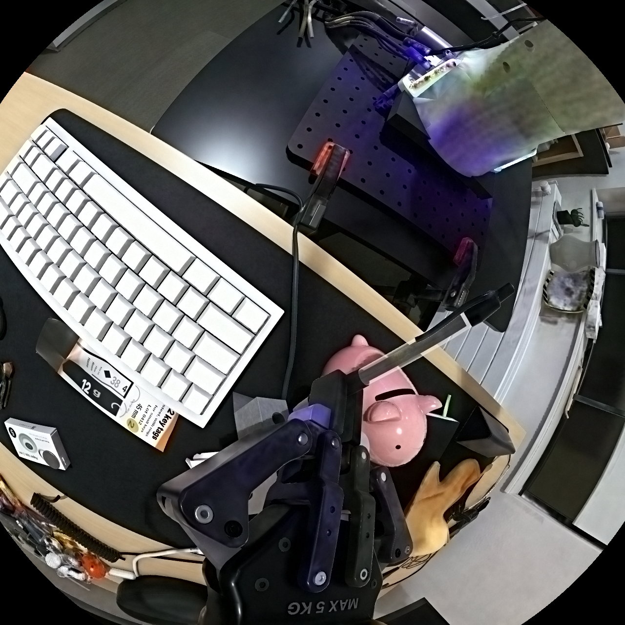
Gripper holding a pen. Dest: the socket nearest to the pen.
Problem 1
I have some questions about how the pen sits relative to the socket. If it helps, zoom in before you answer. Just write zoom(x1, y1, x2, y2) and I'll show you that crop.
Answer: zoom(250, 370, 350, 470)
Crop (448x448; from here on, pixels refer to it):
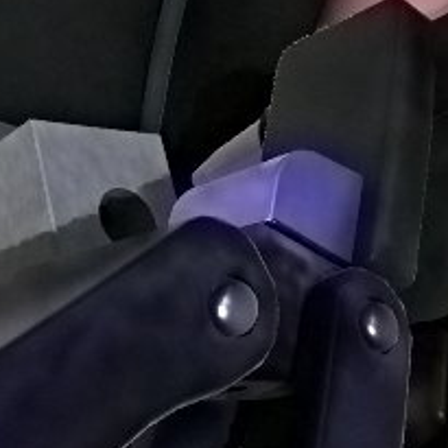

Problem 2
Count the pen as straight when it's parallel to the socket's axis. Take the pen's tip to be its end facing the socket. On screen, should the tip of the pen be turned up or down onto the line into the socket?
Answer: down

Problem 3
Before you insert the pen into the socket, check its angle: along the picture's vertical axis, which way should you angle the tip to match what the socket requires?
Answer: Down

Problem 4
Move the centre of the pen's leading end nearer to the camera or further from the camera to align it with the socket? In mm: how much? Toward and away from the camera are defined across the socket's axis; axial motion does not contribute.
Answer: nearer, 2.3 mm

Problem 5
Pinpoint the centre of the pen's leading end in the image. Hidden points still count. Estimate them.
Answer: (200, 181)

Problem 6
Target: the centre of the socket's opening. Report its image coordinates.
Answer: (128, 220)

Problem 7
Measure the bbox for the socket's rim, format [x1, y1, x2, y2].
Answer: [99, 187, 156, 253]

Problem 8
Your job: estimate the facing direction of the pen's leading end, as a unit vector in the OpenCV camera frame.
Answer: [-0.71, 0.53, 0.47]

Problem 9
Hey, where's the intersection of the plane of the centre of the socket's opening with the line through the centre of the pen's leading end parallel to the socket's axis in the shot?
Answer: (139, 218)

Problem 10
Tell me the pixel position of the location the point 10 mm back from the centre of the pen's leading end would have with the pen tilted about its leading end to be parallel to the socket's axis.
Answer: (246, 154)
